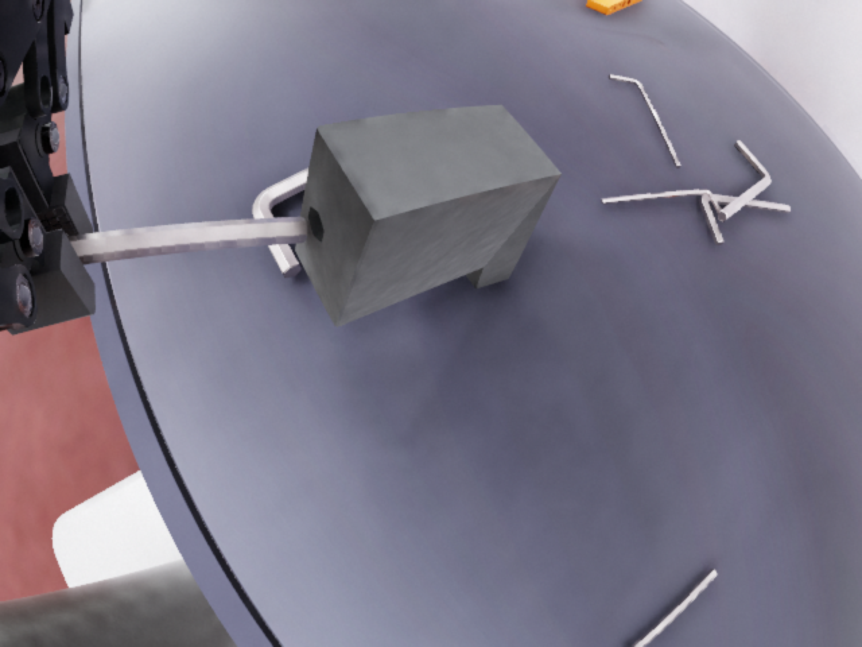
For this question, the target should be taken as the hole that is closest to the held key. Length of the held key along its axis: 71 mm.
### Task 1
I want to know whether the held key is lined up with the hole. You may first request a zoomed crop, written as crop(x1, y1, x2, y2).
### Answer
crop(140, 160, 330, 350)
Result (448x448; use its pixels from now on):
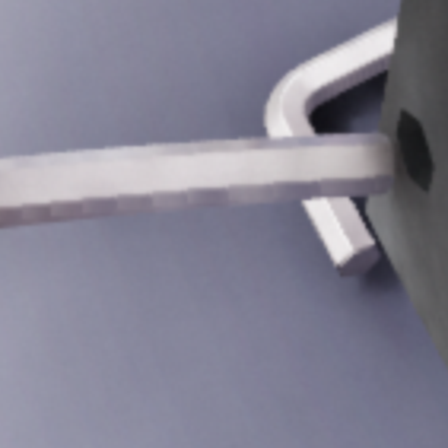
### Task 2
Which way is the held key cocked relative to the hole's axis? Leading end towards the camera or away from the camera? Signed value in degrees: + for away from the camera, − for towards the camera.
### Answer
1
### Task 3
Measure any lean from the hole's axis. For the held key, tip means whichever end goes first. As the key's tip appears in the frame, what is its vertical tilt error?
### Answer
Tip tilted down
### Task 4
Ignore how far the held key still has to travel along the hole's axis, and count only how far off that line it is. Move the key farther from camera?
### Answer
No
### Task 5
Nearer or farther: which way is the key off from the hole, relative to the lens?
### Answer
Farther
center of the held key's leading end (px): [387, 163]
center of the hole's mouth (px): [414, 150]
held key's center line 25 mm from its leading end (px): [94, 183]
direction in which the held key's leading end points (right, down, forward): [0.81, -0.13, 0.57]
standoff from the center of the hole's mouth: 0.8 mm
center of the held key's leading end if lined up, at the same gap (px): [405, 153]
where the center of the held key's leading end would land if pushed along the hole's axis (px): [396, 160]
